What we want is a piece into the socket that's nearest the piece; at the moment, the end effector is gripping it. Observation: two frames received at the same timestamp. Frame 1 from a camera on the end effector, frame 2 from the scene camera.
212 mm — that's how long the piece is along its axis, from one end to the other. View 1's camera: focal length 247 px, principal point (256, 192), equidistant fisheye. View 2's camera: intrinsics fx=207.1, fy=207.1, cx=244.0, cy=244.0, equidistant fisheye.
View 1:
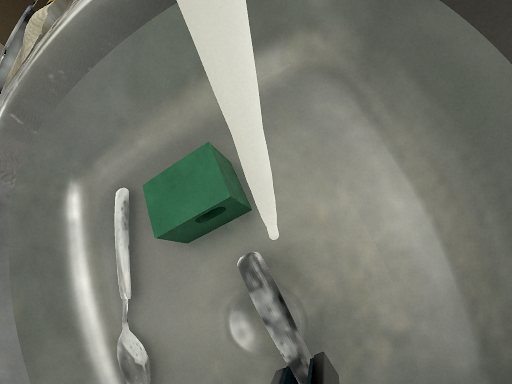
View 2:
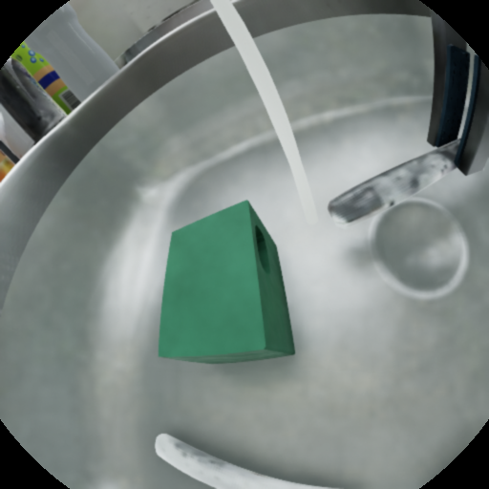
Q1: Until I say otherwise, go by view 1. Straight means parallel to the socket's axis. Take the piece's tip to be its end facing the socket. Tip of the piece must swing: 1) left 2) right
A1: 2
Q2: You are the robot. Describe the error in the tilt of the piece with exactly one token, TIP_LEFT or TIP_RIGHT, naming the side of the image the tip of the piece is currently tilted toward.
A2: TIP_LEFT
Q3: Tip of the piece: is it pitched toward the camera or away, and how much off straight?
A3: Away, 7°
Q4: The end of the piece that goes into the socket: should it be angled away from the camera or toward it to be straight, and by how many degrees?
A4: Toward the camera, 7°
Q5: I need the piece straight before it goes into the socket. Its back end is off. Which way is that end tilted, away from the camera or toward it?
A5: Toward the camera.
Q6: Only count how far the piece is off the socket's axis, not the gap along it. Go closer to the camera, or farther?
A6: Closer.
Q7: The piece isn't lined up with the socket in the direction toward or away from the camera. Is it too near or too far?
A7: Too far
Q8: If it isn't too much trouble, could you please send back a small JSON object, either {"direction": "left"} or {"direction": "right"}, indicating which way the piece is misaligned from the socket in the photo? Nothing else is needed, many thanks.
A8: {"direction": "right"}
